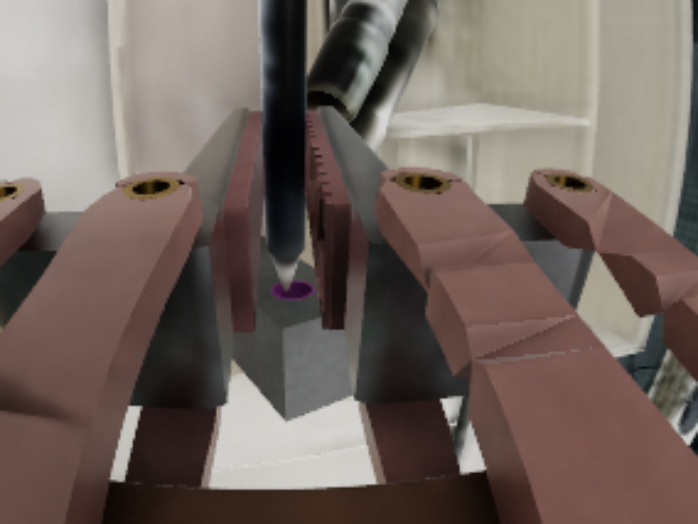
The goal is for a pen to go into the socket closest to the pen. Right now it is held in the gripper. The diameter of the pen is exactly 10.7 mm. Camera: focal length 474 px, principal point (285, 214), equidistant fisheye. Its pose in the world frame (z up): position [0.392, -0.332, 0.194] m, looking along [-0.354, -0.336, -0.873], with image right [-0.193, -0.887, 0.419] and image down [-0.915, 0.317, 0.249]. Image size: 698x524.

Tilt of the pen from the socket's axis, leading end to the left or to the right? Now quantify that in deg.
Left, 1°
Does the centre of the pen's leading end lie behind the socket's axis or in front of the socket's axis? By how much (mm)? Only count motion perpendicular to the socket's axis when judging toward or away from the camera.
In front, 0.7 mm
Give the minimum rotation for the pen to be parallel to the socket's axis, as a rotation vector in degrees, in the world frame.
[4, 20, -9]
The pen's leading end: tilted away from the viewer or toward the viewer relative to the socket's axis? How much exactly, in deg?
Away, 22°
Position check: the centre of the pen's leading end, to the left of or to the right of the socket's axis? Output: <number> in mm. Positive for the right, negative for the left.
-1.9
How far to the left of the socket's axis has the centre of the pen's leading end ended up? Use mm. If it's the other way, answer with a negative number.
1.9
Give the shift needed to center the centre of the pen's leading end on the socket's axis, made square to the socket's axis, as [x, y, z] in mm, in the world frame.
[-0.4, -2.0, 0.2]
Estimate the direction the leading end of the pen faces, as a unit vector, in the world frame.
[-0.94, 0.03, -0.35]
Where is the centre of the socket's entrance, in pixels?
(292, 289)
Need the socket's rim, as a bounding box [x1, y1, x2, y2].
[273, 281, 311, 298]
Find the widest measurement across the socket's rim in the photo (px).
38 px
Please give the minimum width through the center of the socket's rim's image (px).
17 px
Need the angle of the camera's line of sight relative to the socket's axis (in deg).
64°
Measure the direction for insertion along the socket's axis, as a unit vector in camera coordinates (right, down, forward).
[0.02, 0.96, 0.29]
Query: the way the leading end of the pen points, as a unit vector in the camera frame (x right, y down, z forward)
[0.01, 0.78, 0.63]
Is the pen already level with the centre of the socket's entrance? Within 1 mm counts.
Yes
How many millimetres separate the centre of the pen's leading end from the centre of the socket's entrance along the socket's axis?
0.3 mm
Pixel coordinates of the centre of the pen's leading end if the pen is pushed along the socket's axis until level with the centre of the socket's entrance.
(286, 290)
